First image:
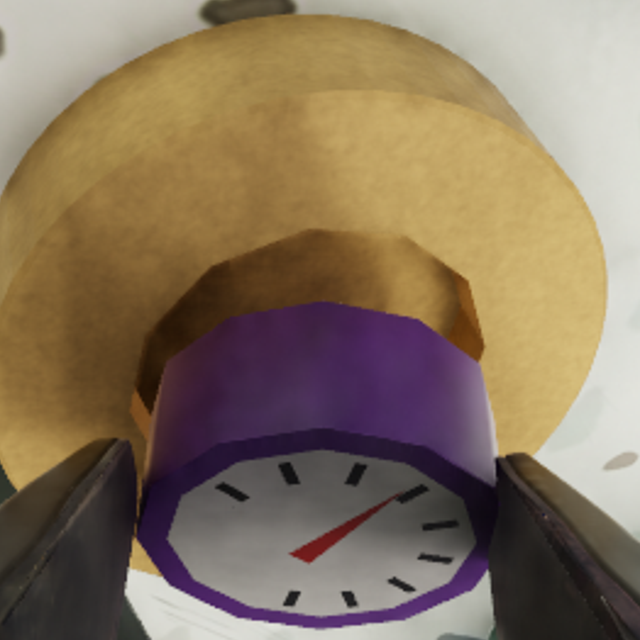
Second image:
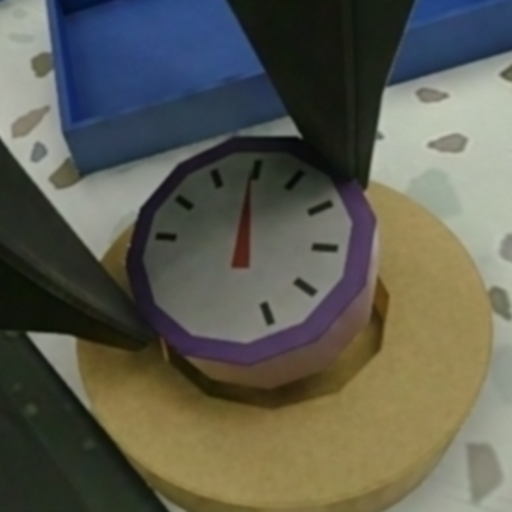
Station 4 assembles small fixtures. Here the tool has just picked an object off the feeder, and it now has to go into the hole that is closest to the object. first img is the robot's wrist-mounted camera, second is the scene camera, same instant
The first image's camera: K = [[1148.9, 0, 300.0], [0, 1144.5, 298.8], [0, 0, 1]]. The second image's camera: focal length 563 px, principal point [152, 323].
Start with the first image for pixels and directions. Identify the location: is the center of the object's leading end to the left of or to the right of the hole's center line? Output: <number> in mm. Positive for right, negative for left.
-0.6
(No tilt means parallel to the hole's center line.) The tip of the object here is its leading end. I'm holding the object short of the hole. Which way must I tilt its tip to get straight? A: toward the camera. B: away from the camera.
B
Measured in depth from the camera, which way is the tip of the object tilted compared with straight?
Toward the camera
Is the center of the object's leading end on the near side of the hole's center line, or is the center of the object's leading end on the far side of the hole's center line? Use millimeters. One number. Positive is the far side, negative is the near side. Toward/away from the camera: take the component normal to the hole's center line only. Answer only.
-0.5
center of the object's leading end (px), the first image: [322, 416]
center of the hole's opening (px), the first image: [312, 378]
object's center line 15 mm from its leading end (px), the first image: [321, 507]
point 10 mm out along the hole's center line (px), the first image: [329, 425]
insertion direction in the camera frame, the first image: [-0.23, -0.60, 0.76]
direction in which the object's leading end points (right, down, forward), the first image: [0.02, -0.72, 0.69]
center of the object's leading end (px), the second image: [261, 281]
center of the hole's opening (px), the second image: [266, 303]
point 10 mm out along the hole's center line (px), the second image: [264, 277]
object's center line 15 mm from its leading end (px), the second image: [246, 253]
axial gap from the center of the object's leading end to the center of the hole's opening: 8.4 mm
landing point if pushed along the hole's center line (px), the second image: [263, 303]
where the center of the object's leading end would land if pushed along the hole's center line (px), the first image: [307, 377]
